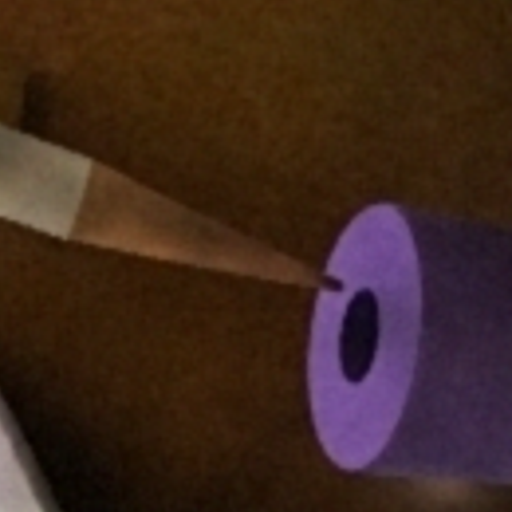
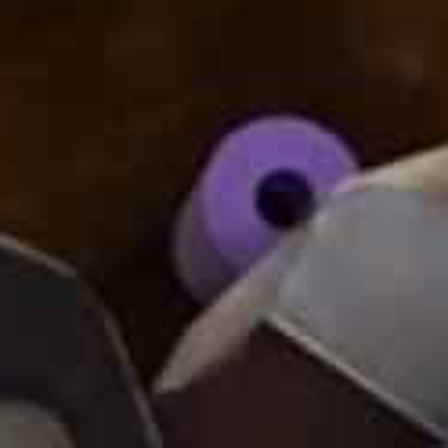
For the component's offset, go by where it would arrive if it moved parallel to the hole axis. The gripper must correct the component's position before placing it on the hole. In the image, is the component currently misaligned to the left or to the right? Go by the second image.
To the right

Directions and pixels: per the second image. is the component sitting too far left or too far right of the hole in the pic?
too far right

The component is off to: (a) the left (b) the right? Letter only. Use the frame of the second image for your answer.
b

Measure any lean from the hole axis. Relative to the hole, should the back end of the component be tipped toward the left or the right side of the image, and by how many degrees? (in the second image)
Toward the left side, 6 degrees

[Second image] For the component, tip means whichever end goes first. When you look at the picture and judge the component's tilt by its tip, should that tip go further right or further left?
The tip should go further right.

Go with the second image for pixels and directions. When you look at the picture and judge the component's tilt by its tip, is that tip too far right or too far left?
The tip is too far left.

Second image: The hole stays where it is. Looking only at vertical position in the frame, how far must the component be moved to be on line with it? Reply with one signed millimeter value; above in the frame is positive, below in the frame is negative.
+2.4 mm

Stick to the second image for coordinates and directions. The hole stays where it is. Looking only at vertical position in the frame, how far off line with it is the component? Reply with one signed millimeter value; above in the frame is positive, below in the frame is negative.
-2.4 mm

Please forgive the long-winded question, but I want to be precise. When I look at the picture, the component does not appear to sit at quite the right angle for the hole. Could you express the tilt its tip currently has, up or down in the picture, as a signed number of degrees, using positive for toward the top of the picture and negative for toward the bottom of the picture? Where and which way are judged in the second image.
+5°
